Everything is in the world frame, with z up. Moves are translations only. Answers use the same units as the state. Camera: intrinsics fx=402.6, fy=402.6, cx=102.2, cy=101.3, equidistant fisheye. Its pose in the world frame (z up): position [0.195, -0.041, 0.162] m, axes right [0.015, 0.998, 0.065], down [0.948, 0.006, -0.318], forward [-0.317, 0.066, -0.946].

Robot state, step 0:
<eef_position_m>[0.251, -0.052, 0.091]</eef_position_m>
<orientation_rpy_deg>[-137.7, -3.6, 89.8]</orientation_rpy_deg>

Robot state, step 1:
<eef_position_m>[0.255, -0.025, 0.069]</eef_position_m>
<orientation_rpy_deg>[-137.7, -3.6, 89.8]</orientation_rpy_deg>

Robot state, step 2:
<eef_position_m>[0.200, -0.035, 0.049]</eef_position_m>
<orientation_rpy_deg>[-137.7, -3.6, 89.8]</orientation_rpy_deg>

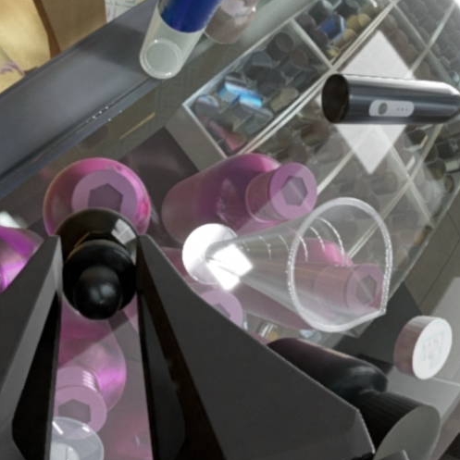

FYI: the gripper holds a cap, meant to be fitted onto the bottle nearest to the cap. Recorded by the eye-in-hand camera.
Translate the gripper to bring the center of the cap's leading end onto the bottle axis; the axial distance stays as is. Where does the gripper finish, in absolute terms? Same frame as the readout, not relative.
[0.195, -0.035, 0.049]

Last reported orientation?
[-137.7, -3.6, 89.8]

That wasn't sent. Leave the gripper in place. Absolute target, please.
[0.200, -0.035, 0.049]
